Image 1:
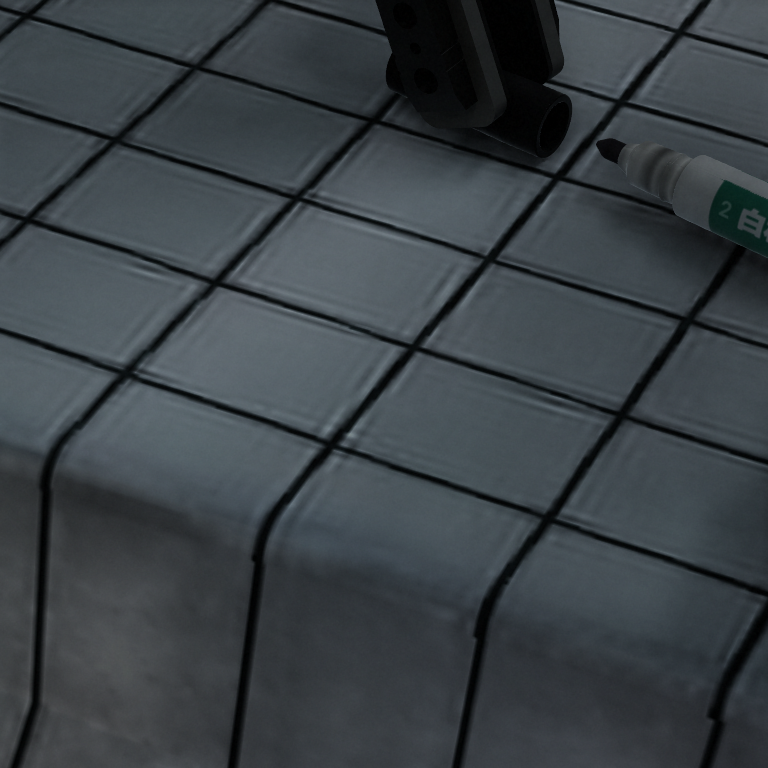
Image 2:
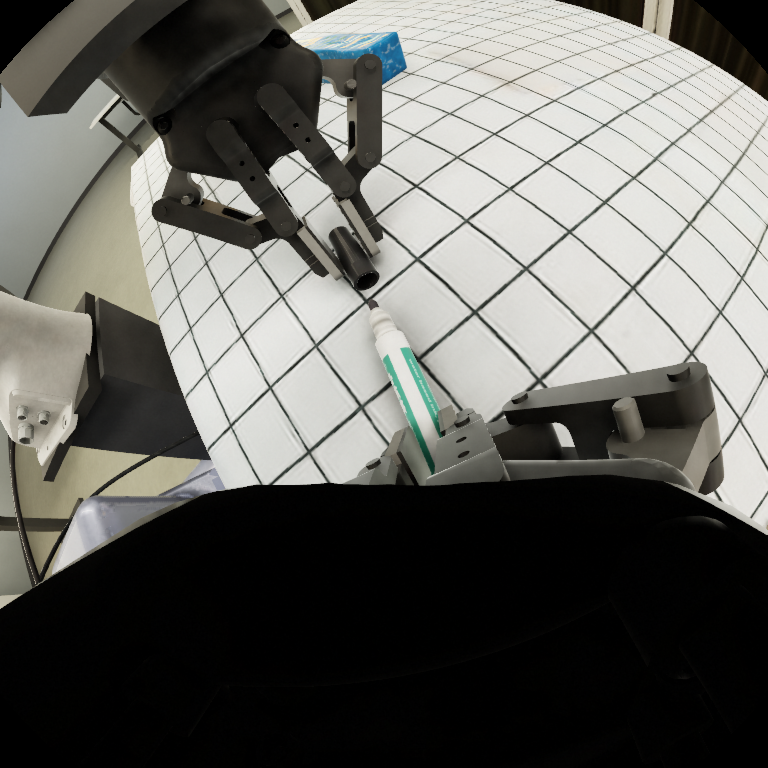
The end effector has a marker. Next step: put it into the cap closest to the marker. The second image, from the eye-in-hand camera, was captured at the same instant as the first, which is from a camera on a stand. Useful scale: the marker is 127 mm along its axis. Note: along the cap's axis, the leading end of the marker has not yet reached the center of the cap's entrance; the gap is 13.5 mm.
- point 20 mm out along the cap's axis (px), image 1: (627, 157)
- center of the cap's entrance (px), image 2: (367, 281)
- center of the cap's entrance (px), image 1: (554, 126)
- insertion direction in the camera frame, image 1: [-0.81, -0.39, 0.44]
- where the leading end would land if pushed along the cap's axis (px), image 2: (360, 281)
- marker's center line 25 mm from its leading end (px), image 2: (388, 337)
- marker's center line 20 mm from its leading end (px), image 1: (669, 175)
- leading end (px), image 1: (597, 143)
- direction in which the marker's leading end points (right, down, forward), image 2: [-0.37, -0.86, 0.35]
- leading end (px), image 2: (370, 299)
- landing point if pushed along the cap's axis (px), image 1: (547, 122)

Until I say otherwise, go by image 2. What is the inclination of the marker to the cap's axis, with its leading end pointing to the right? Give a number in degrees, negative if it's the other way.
+4

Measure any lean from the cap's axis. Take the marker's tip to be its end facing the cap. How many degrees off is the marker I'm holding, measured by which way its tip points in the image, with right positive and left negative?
4°

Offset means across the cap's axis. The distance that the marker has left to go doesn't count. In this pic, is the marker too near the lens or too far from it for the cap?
Too near

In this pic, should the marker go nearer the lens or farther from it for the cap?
Farther

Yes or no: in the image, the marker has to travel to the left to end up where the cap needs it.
No

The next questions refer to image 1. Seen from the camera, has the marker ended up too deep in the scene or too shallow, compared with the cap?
Too shallow

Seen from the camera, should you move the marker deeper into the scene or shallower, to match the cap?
Deeper

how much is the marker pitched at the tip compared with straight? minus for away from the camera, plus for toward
-4°

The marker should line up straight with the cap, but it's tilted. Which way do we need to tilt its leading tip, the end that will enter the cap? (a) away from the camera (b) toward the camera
b
